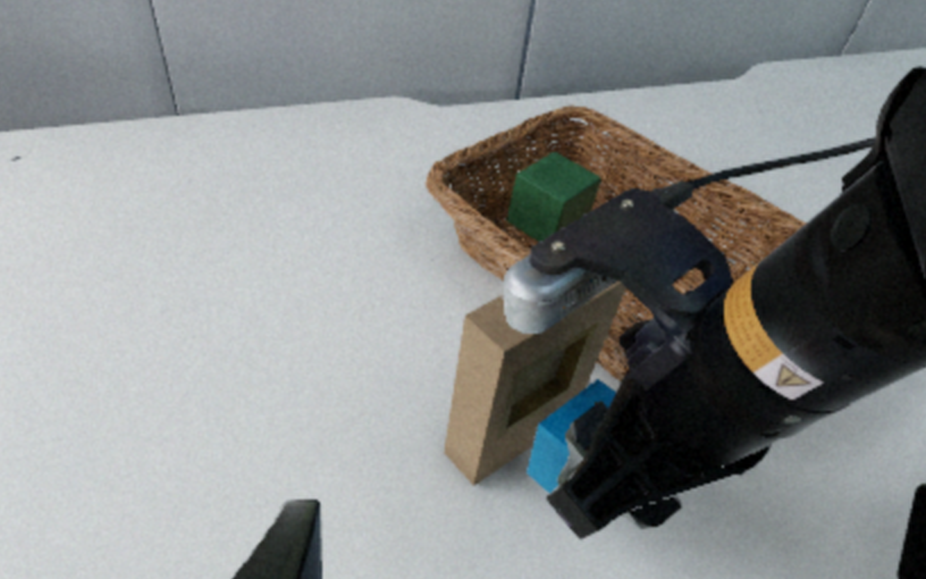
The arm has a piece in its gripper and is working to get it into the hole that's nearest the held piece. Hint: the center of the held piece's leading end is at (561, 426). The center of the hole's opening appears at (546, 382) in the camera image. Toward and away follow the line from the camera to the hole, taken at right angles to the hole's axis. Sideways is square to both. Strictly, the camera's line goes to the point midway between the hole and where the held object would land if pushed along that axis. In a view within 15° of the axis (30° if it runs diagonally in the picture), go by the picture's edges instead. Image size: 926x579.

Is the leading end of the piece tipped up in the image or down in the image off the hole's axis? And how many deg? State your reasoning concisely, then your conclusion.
Leading end at (561, 426)
10 mm back along its center line: (574, 437)
If it were straight, that would be at (574, 438)
The difference has a component of 1.4 px up in the image
At about 1.78 px/mm, that's 1.4 / 1.78 = 0.8 mm
Its back end leans asin(0.8 / 10) = 5° that way, so its leading end points down in the image
=> 5° down
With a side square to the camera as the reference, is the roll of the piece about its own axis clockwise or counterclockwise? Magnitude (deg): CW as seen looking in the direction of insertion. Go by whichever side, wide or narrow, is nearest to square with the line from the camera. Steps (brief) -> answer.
Across its leading end, its midline runs from (531, 449) to (589, 404)
Square to the camera, that would run from (533, 459) to (589, 393)
So it's rolled about 34° clockwise
=> 34° clockwise
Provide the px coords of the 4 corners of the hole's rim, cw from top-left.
(520, 375), (588, 333), (568, 388), (505, 429)
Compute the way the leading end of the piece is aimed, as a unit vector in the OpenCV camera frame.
[-0.62, -0.56, 0.56]
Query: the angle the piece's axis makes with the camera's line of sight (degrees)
73
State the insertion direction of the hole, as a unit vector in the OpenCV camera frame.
[-0.57, -0.62, 0.54]
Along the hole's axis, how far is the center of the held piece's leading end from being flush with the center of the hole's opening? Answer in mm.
23.8 mm
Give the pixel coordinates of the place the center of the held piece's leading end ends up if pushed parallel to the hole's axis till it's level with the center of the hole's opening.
(532, 398)
